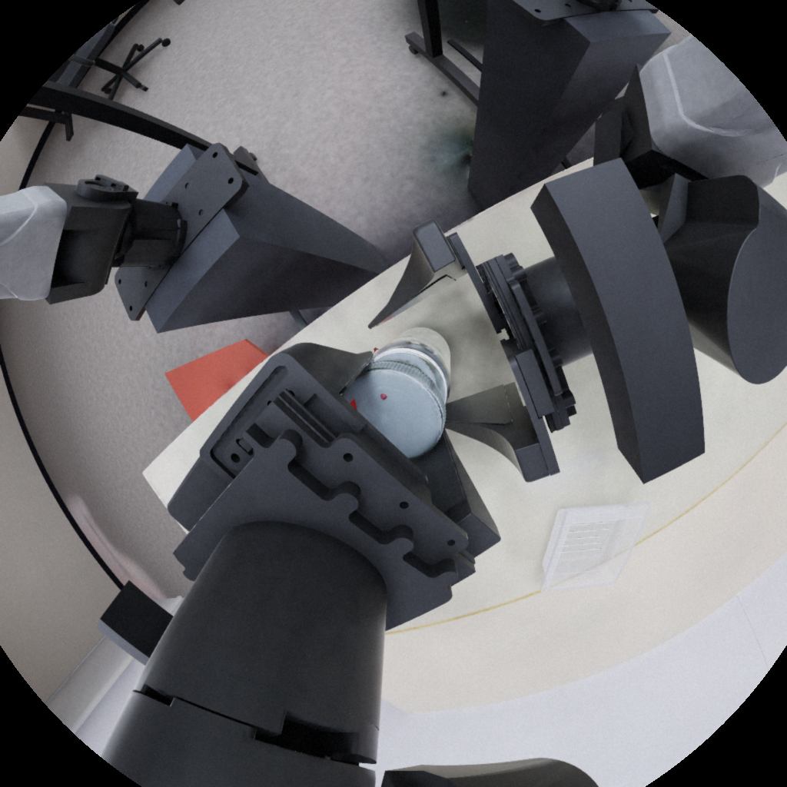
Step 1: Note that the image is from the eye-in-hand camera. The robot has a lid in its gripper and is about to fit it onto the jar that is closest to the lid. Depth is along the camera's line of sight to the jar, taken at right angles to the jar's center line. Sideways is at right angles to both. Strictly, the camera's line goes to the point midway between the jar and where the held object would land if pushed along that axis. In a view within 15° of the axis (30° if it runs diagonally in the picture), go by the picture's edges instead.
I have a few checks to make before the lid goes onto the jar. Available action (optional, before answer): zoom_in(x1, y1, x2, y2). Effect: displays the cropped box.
zoom_in(320, 280, 500, 460)
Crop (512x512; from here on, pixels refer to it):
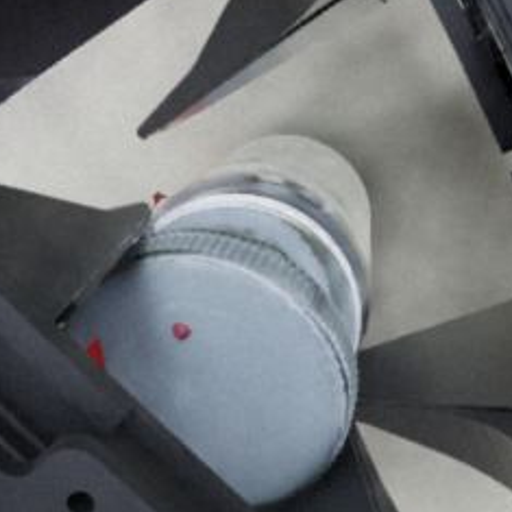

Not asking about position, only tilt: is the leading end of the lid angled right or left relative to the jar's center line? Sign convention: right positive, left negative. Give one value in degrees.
1

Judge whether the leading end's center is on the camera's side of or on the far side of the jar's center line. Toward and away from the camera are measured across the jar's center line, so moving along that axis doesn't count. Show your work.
Leading end at (211, 364), jar at (233, 324)
Gap along the axis ≈ 6.7 mm
Pushed straight on, it lands at (218, 352)
Its miss has a component of 31.8 px away from the camera
Scale that way ≈ 5.13 px/mm
Offset = 31.8 / 5.13 = 6.2 mm
Answer: Far side

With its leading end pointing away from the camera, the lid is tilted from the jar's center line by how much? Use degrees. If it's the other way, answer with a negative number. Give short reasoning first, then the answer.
If it were straight, the lid would be seen about 22° from end-on
It's seen about 34° from end-on
Its back end leans 34 - 22 = 12° away from the camera, so its leading end points towards the camera
Answer: -12

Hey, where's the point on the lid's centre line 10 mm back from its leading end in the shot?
(195, 394)

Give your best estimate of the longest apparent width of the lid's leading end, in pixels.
295

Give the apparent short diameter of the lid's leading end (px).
244

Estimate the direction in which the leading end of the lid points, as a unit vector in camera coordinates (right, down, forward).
[0.27, -0.45, 0.85]

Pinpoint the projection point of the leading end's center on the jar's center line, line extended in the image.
(227, 336)

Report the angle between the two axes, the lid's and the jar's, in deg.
12
